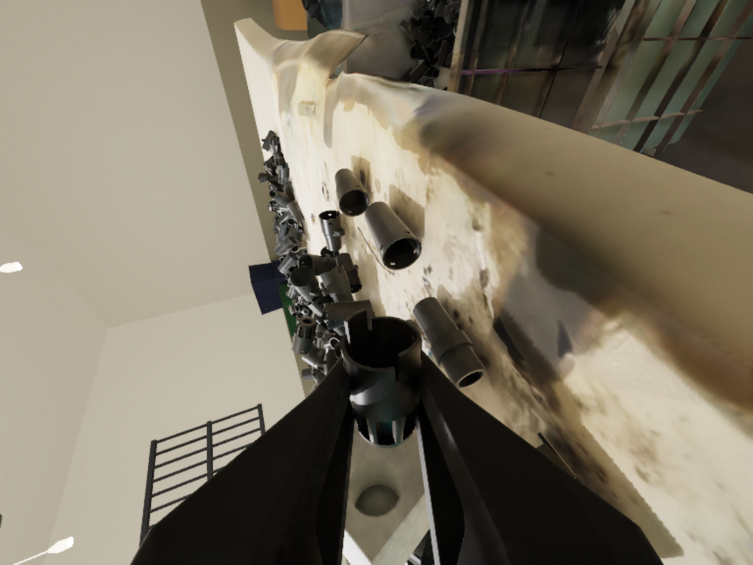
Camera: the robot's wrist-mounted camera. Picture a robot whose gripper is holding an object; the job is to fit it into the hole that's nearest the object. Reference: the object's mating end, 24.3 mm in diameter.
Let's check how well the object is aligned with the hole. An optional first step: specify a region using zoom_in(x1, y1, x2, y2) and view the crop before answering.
zoom_in(200, 175, 590, 565)
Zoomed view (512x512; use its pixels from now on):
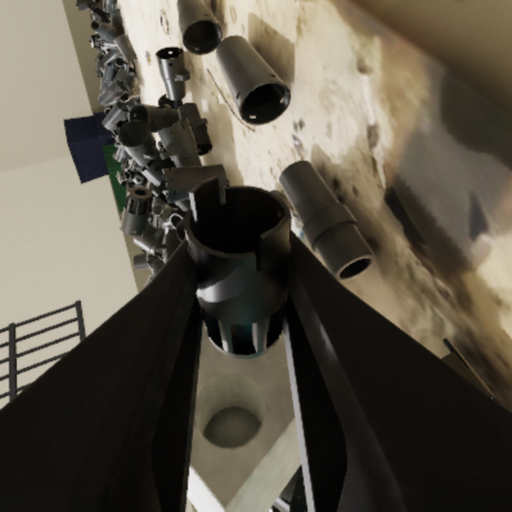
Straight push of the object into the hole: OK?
No. Shift the object 7 mm left and 6 mm away from the camera. Then guide it straight in.
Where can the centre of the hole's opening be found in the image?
(229, 407)
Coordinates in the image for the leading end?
(244, 322)
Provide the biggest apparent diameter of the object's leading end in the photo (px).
78
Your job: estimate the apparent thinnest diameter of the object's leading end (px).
69
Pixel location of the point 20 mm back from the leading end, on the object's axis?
(241, 272)
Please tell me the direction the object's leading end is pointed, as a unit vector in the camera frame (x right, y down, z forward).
[0.06, 0.86, 0.51]
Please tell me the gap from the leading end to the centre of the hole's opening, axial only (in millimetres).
56
